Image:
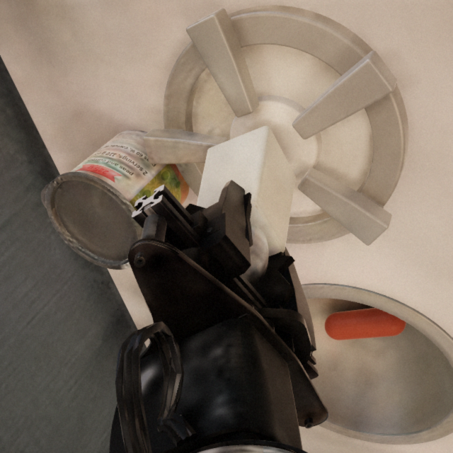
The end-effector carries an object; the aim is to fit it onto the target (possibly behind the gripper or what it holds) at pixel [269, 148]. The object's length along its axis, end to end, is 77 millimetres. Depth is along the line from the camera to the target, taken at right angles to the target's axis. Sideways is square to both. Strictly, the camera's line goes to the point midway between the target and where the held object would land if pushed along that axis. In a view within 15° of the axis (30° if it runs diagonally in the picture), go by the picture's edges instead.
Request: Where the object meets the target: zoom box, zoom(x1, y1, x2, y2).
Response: zoom(180, 80, 320, 220)
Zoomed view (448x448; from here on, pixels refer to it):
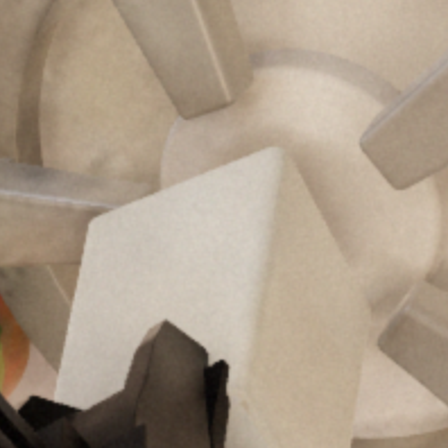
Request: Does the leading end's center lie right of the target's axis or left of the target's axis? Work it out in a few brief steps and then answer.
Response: Leading end at (231, 268), target at (287, 219)
Gap along the axis ≈ 18.7 mm
Pushed straight on, it lands at (272, 213)
Its miss has a component of 15.7 px left
Scale that way ≈ 6.2 px/mm
Offset = 15.7 / 6.2 = 2.5 mm
Answer: left
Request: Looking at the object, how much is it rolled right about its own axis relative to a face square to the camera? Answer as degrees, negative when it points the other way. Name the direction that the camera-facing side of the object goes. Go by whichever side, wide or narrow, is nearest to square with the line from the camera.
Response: -35
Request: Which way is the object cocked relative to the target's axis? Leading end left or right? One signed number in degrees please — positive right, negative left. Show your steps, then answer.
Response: Leading end at (231, 268)
20 mm back along its center line: (217, 346)
If it were straight, that would be at (180, 336)
The difference has a component of 35.5 px right
At about 6.96 px/mm, that's 35.5 / 6.96 = 5.1 mm
Its tail end leans asin(5.1 / 20) = 15° that way, so its leading end points left
Answer: -15
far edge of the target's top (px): (234, 290)
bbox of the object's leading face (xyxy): [83, 139, 376, 382]
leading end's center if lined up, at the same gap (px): (246, 275)
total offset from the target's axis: 2.6 mm
